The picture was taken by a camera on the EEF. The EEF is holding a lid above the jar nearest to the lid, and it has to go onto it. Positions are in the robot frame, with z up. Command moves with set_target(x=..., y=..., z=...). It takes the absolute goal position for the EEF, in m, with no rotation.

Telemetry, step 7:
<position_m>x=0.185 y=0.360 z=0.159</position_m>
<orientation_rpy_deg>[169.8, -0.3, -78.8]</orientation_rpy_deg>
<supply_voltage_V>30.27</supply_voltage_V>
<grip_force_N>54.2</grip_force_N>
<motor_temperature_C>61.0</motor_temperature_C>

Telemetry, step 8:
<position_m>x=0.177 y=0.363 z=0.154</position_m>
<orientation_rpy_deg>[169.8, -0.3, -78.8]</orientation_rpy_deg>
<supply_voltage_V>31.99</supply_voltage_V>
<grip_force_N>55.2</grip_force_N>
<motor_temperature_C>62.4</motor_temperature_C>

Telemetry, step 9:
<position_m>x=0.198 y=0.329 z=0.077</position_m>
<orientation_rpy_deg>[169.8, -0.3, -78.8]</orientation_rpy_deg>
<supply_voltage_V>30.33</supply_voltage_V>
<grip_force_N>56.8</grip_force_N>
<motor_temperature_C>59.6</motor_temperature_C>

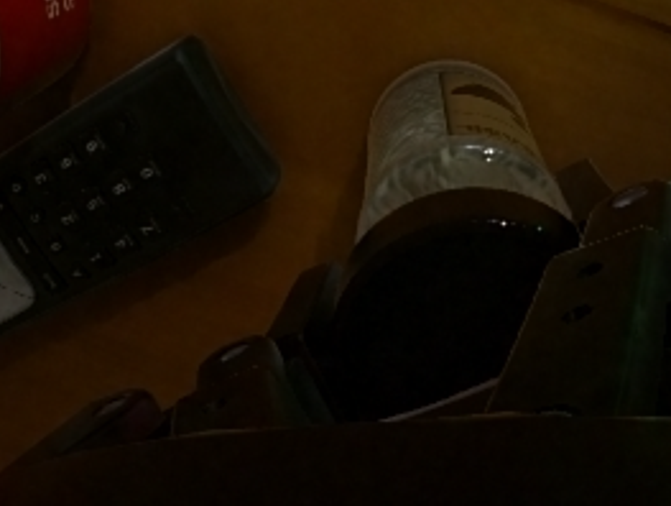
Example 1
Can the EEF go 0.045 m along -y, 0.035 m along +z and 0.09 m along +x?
set_target(x=0.288, y=0.284, z=0.112)
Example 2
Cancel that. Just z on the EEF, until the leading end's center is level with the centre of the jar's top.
set_target(x=0.198, y=0.329, z=0.045)
